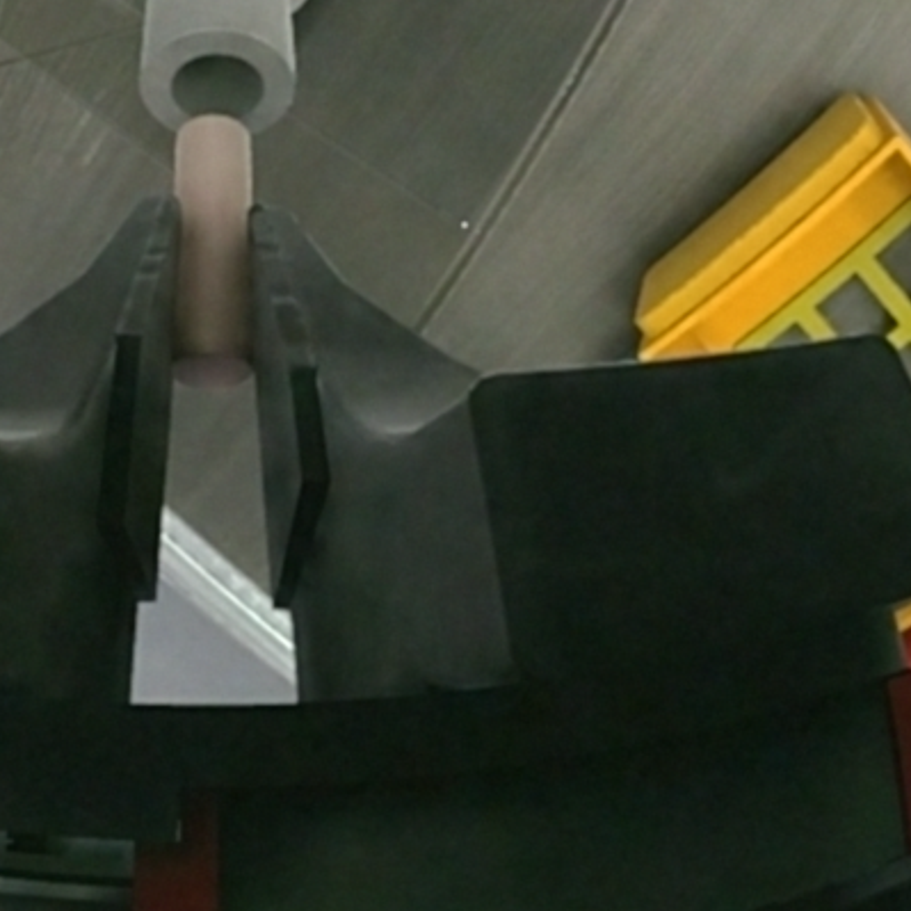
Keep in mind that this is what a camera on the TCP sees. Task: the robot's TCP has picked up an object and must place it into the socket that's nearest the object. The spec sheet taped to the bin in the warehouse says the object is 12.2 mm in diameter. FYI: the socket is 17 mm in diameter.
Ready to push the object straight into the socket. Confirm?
Not yet. Tilt the object's rear end 2.5° towards the camera, pivoting on its leading end. Then guide it straight in.
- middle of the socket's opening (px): (217, 88)
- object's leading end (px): (213, 139)
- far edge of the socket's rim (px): (217, 121)
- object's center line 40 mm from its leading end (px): (211, 348)
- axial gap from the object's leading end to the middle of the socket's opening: 13 mm
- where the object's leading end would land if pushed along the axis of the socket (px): (213, 86)
